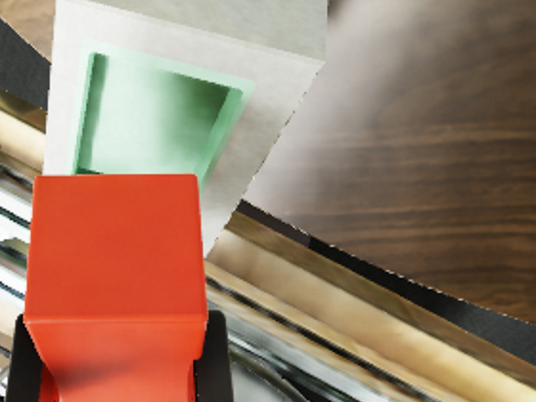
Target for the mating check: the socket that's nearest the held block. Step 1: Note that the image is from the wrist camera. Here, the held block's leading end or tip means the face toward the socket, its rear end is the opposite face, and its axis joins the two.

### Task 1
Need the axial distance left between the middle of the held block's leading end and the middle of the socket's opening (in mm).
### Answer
24.8
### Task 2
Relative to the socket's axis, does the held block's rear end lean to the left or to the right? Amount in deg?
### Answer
10 deg right
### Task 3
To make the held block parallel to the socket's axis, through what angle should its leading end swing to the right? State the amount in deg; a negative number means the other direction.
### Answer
+10
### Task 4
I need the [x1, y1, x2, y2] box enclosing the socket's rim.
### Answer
[66, 50, 245, 229]
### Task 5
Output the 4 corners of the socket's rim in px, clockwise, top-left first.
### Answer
[89, 50], [245, 89], [177, 229], [66, 204]
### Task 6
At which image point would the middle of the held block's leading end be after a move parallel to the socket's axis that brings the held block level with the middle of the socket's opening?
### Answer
[142, 156]
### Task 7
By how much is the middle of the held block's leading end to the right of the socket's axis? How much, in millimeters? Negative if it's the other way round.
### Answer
+0.2
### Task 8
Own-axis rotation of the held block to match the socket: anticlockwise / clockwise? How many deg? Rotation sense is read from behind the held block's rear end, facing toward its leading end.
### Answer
11 deg clockwise
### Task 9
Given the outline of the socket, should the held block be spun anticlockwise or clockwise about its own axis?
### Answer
clockwise
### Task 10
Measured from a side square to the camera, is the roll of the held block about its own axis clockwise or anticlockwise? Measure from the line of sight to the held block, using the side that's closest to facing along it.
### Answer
anticlockwise
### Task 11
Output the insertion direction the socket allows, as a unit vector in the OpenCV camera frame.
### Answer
[0.16, -0.86, 0.49]
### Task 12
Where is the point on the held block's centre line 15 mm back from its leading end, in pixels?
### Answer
[122, 314]
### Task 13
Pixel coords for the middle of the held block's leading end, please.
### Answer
[123, 249]
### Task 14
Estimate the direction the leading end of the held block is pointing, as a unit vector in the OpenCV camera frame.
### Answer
[-0.01, -0.86, 0.51]
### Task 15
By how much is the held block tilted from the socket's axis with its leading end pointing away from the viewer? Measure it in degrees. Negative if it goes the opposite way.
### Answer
+2
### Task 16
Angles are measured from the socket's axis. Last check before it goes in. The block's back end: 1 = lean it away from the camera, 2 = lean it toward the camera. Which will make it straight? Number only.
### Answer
1
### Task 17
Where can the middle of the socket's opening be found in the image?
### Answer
[141, 156]
